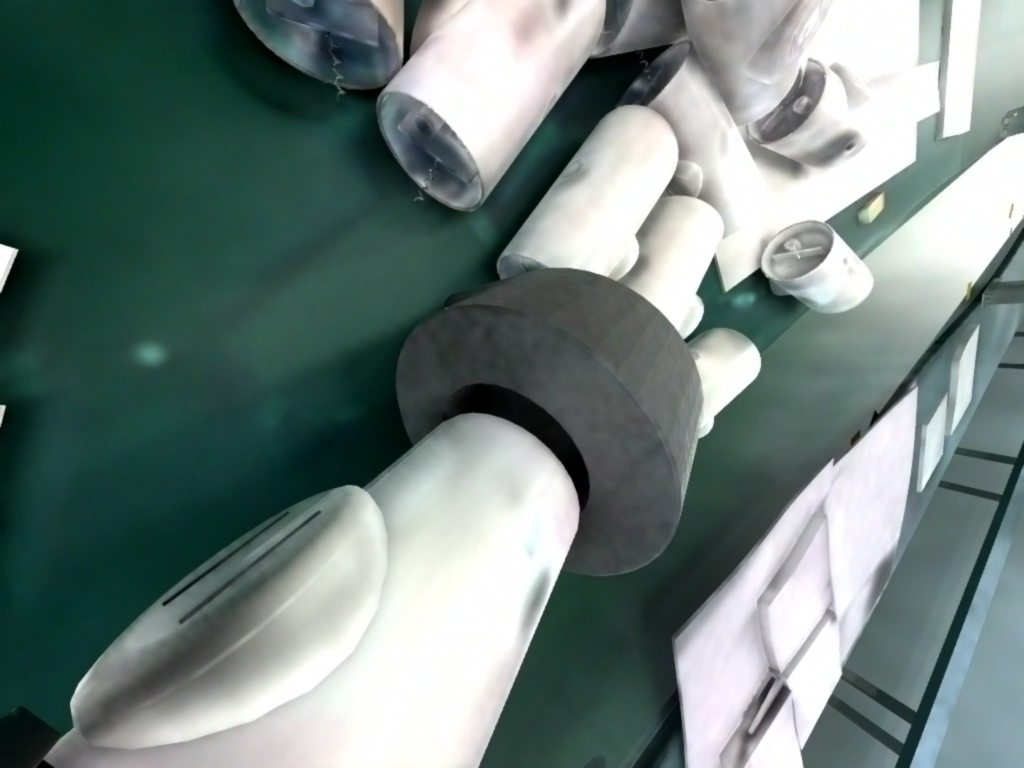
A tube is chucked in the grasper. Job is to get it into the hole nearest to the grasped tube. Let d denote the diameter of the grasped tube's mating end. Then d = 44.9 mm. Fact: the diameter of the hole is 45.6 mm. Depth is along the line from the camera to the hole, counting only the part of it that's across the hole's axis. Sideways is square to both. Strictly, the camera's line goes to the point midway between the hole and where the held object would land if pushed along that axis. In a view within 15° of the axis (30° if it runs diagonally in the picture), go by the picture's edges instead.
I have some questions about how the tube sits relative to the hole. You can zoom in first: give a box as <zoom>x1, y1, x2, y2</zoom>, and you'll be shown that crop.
<zoom>60, 188, 640, 768</zoom>
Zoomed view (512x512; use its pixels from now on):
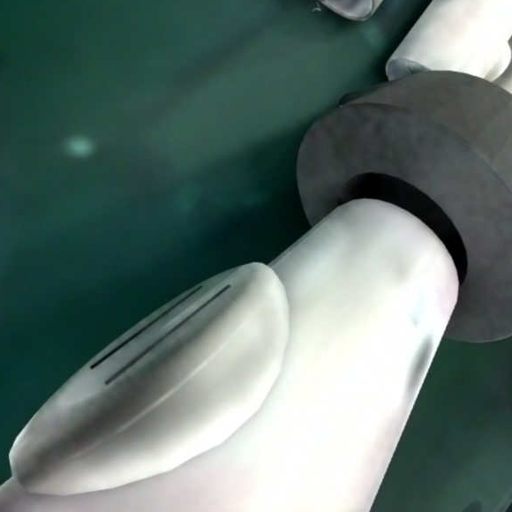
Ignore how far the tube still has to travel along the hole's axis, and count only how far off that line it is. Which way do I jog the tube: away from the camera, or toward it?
toward
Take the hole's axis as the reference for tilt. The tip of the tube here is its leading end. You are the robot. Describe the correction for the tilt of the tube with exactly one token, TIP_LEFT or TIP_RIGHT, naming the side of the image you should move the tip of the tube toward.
TIP_RIGHT
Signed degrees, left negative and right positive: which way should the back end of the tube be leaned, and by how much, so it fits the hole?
-2°
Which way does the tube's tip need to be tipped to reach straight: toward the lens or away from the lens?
Toward the lens, by 5°.
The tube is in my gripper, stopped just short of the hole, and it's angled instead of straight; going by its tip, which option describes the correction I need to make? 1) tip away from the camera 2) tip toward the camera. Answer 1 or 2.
2
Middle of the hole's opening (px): (395, 239)
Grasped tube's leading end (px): (390, 258)
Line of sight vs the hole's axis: 54 degrees
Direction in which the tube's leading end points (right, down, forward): [0.47, -0.43, 0.77]
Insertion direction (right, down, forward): [0.53, -0.46, 0.71]
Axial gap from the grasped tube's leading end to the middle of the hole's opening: 0.26 cm
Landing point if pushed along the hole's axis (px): (395, 252)
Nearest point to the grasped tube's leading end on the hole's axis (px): (390, 244)
